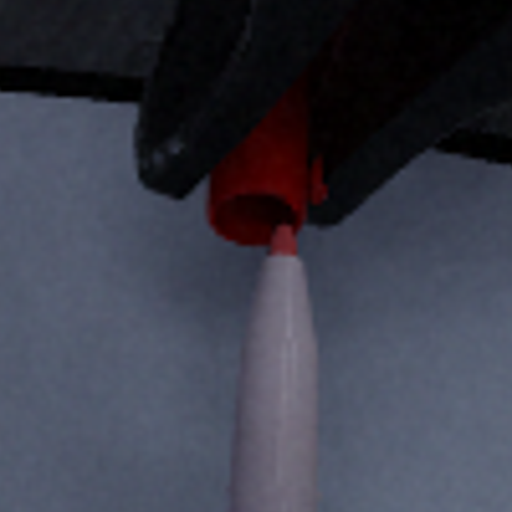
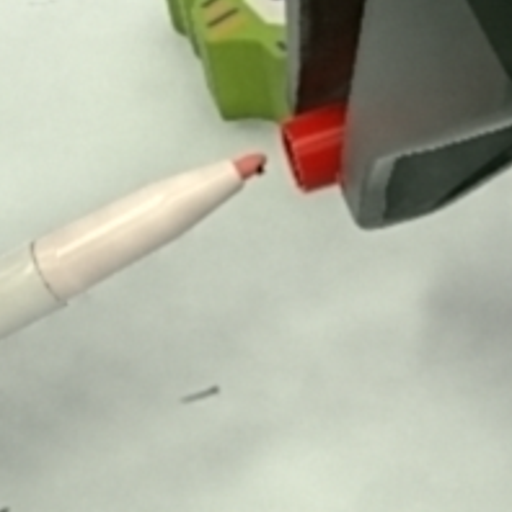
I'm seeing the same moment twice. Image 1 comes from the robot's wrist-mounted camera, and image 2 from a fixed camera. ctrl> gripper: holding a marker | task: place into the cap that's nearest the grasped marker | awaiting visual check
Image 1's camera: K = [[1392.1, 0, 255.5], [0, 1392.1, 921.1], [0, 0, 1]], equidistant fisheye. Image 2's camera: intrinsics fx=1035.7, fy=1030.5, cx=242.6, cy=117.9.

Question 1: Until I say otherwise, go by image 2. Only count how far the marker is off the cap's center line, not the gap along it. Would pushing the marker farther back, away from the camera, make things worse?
No

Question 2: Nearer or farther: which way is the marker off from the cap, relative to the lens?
Nearer

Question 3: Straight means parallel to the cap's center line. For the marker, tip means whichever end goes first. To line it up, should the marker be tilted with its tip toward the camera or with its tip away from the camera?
Tilt it 9° with its tip away from the camera.

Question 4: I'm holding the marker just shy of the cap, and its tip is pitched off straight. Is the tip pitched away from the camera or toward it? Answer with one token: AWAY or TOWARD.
TOWARD

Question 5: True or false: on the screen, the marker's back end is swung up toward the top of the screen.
False

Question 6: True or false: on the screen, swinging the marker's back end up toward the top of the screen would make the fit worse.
False

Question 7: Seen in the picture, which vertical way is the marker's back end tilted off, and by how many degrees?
Down, 11°

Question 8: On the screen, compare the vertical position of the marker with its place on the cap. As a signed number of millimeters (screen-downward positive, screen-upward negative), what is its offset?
-1.1 mm

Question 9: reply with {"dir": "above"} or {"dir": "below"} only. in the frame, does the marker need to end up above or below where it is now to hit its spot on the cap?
{"dir": "below"}

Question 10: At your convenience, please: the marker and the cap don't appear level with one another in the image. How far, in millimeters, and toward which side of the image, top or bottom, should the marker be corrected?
Toward the bottom, 1.1 mm
